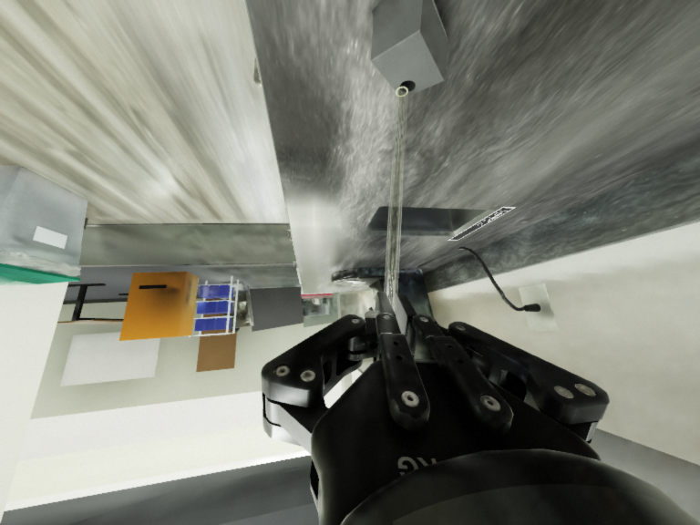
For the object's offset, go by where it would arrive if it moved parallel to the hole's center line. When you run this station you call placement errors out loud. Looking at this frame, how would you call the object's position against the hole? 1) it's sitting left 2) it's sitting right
1

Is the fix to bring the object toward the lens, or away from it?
Toward the lens, 3.9 mm.

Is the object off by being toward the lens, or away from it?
Away from the lens, 3.9 mm.

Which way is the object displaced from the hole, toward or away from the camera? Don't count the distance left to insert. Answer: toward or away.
away

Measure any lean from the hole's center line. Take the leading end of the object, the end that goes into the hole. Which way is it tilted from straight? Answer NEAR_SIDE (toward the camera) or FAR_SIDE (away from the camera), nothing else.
FAR_SIDE

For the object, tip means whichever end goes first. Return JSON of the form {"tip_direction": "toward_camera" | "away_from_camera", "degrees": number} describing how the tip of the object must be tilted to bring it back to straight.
{"tip_direction": "toward_camera", "degrees": 7}

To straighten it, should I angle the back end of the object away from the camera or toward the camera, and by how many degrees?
Away from the camera, 7 degrees
